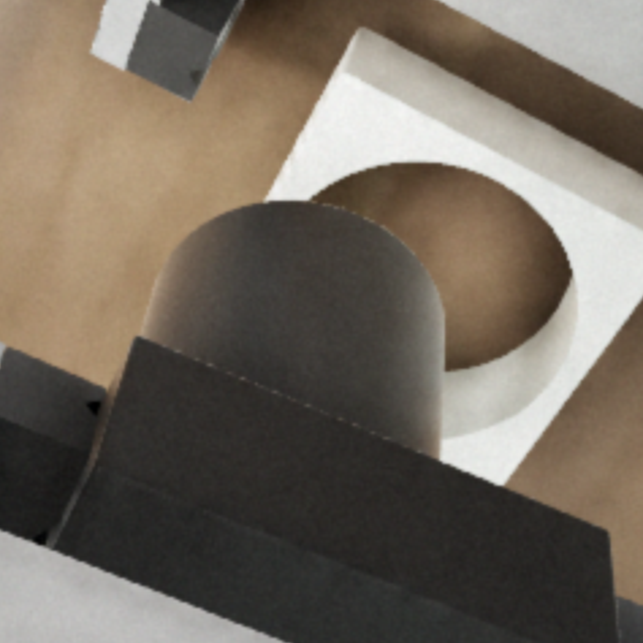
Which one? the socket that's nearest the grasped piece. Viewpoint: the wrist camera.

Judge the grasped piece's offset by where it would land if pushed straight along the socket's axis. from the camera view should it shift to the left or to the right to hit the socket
to the right

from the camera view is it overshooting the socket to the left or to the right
to the left

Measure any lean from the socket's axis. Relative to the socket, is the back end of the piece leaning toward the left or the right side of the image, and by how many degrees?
Toward the right side, 5 degrees

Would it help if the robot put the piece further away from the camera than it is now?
Yes

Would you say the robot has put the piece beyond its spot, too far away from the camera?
No

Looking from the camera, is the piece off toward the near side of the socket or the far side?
Near side

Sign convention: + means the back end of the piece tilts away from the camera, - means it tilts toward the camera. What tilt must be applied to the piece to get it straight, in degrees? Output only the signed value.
-7
